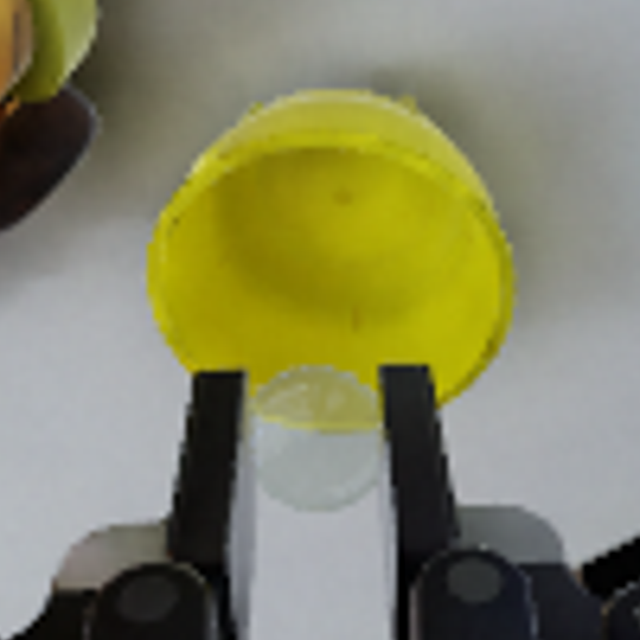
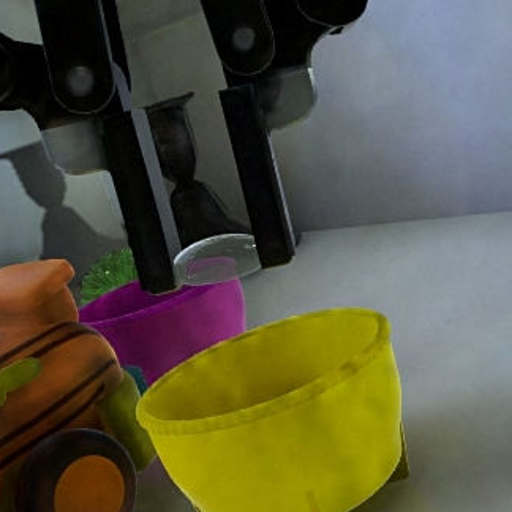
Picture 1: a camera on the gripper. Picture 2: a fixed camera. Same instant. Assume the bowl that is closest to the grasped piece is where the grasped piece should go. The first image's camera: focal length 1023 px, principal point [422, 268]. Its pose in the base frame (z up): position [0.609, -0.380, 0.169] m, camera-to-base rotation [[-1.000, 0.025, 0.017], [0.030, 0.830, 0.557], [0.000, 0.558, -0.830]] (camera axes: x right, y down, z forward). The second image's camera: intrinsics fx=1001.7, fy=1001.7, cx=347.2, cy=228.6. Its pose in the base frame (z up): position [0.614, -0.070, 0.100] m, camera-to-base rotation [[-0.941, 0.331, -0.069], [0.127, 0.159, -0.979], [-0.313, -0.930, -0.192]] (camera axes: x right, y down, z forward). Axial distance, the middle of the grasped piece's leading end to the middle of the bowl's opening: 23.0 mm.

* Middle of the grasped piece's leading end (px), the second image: [223, 273]
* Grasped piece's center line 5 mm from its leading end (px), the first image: [317, 445]
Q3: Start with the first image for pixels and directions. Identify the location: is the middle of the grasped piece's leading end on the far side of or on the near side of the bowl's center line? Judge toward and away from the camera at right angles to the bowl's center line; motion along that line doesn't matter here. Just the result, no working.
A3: Far side
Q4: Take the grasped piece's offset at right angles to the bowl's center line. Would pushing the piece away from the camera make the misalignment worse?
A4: Yes
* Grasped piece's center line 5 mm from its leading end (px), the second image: [218, 250]
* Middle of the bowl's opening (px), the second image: [261, 360]
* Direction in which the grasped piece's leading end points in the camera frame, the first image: [-0.09, -0.16, 0.98]
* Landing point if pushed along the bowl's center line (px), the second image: [259, 372]
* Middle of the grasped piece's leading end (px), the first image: [317, 434]
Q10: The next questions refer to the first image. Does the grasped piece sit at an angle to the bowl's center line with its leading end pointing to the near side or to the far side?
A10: Far side
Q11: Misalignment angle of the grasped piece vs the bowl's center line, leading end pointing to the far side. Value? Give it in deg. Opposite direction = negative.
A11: 25
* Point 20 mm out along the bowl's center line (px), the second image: [231, 277]
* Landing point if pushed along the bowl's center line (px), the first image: [329, 336]
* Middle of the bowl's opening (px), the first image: [331, 299]
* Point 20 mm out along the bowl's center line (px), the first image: [321, 381]
